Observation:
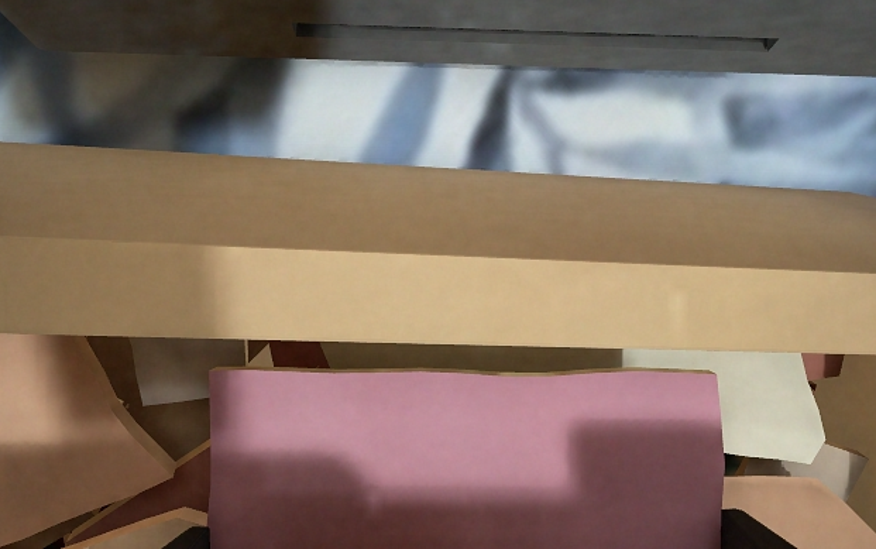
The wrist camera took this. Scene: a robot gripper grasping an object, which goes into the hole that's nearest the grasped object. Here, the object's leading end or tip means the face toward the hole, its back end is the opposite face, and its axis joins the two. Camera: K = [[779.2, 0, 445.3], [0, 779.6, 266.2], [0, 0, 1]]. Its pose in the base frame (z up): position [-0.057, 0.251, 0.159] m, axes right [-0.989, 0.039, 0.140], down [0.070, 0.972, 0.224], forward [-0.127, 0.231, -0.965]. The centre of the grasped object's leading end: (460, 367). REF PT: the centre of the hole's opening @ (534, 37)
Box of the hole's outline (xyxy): [291, 22, 779, 51]
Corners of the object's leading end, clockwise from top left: (209, 370), (217, 366), (709, 365), (717, 369)
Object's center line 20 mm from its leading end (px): (461, 513)
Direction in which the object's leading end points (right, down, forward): [-0.01, -1.00, -0.03]
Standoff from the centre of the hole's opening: 48.2 mm
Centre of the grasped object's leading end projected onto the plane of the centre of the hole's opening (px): (468, 43)
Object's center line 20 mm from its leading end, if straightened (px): (457, 521)
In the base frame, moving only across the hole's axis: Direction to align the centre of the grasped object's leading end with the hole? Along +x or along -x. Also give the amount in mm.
-x, 9.3 mm
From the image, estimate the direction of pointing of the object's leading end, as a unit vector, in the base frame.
[-0.06, -0.98, -0.20]
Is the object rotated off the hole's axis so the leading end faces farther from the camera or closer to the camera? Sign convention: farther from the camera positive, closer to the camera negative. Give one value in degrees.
-14
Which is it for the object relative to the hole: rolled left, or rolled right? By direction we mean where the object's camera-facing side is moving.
Left
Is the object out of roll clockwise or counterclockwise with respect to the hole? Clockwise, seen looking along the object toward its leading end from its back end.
Counterclockwise
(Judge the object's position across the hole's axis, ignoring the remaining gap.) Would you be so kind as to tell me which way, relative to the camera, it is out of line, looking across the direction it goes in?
Away from the camera
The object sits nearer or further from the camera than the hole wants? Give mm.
Further, 1.5 mm.
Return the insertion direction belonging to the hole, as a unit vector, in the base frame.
[-0.12, -0.90, -0.42]
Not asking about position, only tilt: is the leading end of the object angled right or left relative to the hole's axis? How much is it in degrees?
Left, 1 degree
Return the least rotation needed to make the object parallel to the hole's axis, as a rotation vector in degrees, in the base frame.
[13, 0, -4]
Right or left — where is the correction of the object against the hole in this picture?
Right
